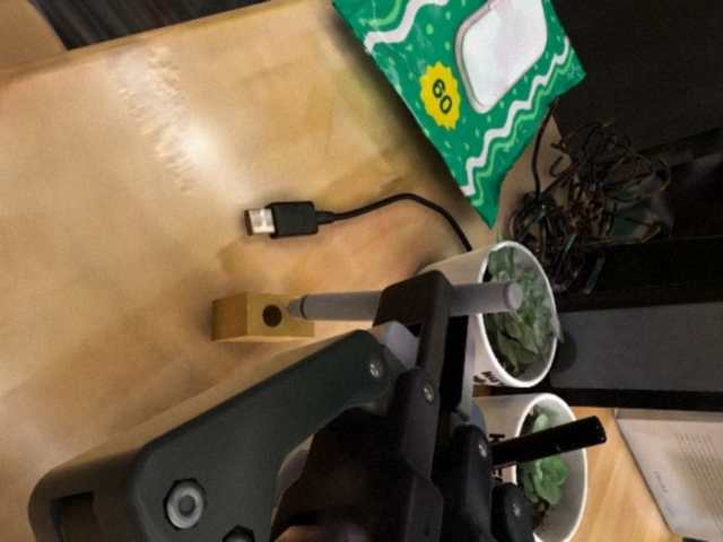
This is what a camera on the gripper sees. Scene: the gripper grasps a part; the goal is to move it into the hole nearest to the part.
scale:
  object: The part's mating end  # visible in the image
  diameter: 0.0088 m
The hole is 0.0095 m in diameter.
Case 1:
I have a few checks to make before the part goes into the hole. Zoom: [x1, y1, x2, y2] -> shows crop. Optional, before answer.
[240, 260, 360, 380]
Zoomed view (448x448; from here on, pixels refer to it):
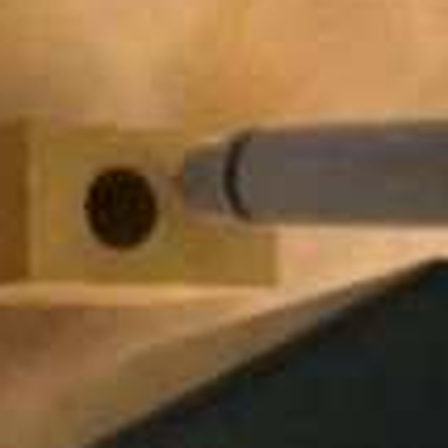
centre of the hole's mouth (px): (121, 207)
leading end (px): (170, 182)
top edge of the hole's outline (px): (113, 165)
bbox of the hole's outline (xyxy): [84, 166, 157, 250]
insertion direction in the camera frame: [-0.67, 0.17, 0.72]
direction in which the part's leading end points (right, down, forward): [-0.69, 0.08, 0.71]

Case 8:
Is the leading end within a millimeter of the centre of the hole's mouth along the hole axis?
no
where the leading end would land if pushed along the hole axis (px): (150, 186)
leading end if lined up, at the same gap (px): (142, 204)

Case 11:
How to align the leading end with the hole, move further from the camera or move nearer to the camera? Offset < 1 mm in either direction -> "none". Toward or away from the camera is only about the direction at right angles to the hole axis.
nearer

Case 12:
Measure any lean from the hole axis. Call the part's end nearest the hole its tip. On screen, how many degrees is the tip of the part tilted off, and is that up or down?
5°, up

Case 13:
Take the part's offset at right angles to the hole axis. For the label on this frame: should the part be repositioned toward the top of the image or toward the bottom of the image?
Bottom
